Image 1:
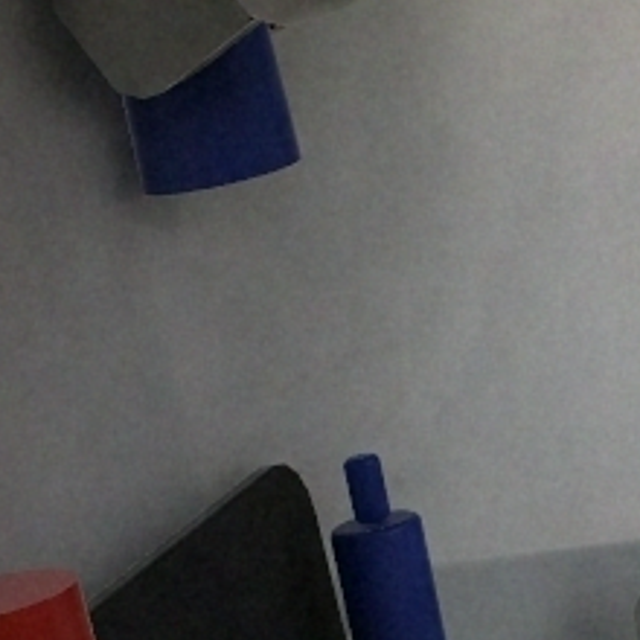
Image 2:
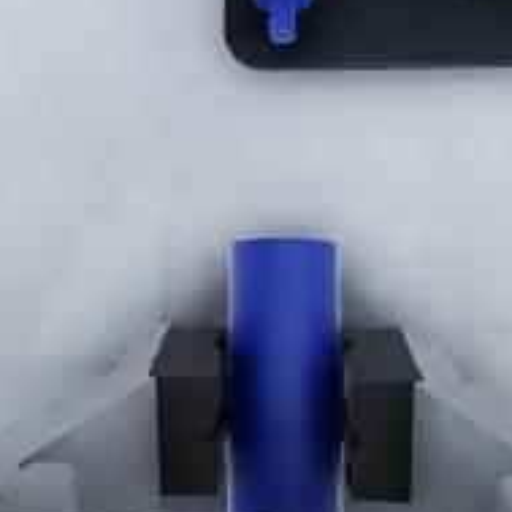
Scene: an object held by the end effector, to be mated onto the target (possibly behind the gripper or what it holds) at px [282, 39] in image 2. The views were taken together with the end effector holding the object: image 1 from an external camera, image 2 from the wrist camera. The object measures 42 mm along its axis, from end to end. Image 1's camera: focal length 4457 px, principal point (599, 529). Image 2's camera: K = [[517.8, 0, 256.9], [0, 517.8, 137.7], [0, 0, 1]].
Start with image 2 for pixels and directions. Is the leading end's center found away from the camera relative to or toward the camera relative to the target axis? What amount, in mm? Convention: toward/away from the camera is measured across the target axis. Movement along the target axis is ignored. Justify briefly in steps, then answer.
Image 2: leading end at (283, 245), target at (282, 39)
Image 1: leading end at (222, 174), target at (360, 455)
Let g be the gap along the axis, d the offset away from image 2's camera, and s the offset to the right in image 2
s ≈ 0.0 mm
In image 2 it looks 35.3 mm out along the axis: 0.88 g + 0.48 d = 35.3
In image 1 it looks -8.0 mm across the axis (right is positive): -0.93 d - 0.38 s = -8.0
Solving: g = 35.4 mm, d = 8.6 mm
Final answer: Away, 8.6 mm
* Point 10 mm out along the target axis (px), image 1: (340, 374)
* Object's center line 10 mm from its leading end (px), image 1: (202, 90)
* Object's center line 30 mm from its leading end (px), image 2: (284, 439)
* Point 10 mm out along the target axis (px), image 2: (282, 90)
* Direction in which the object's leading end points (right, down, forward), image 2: [0.01, -0.95, 0.31]
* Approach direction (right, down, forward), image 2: [0.01, -0.95, 0.30]
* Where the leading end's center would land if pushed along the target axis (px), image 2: (282, 60)
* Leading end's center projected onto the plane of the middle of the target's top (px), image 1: (292, 466)
